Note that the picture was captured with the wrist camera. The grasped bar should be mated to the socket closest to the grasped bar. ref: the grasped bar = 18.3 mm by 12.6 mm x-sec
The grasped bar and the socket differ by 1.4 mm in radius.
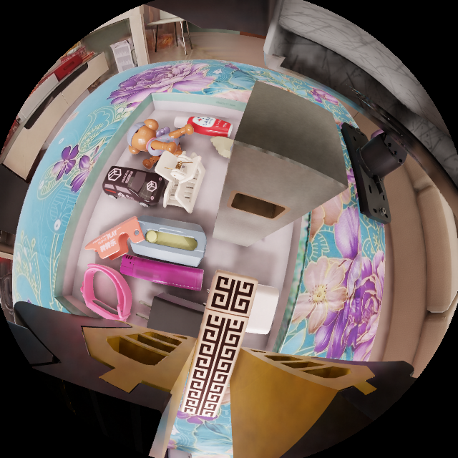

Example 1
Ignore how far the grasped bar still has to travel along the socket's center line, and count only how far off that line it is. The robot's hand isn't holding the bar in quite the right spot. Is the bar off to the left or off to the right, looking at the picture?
It's off to the left.

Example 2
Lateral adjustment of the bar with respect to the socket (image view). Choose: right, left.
Right

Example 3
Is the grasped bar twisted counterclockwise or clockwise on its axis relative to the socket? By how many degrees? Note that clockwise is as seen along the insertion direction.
Counterclockwise, 2.7°

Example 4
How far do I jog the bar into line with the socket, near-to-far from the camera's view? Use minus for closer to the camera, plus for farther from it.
-7.4 mm

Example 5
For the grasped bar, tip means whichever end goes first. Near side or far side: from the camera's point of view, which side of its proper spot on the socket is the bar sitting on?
Far side

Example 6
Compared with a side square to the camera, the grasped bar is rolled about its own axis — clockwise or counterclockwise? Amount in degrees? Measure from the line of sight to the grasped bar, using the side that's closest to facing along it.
Clockwise, 7.9°

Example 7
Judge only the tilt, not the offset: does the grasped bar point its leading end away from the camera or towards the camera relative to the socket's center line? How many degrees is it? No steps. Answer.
Towards, 0.5°

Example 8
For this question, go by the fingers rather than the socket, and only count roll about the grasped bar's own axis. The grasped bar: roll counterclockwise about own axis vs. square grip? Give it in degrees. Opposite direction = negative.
0.9
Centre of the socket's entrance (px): (256, 207)
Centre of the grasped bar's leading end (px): (236, 273)
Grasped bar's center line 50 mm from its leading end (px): (210, 371)
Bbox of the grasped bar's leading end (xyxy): [216, 268, 260, 278]
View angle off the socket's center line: 65.4°
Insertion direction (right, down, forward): [0.24, -0.94, 0.26]
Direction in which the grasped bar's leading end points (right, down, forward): [0.24, -0.94, 0.25]
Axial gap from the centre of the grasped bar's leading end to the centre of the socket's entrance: 28.5 mm
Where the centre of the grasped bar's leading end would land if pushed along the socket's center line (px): (250, 212)
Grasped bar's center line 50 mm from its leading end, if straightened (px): (210, 371)
